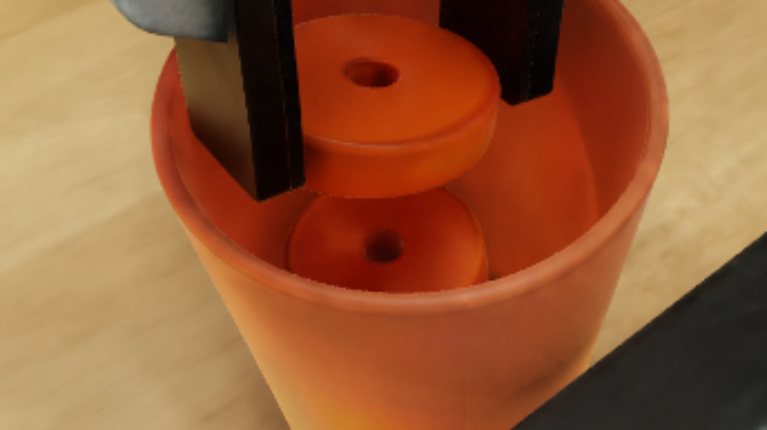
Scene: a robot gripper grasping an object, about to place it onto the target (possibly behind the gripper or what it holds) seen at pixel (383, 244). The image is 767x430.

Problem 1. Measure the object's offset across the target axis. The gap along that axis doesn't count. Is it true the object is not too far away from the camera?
Yes
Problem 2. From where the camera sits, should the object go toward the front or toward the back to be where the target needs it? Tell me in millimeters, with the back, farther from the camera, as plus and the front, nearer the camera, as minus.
+5.2 mm
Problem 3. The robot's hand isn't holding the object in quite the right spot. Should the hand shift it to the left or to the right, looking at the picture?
It should shift it to the right.
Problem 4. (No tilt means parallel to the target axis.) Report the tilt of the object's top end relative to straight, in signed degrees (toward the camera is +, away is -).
-11.7°
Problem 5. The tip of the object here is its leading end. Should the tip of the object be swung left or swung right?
It should be swung right.
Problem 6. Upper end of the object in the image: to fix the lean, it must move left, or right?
left
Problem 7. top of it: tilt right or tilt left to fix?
left
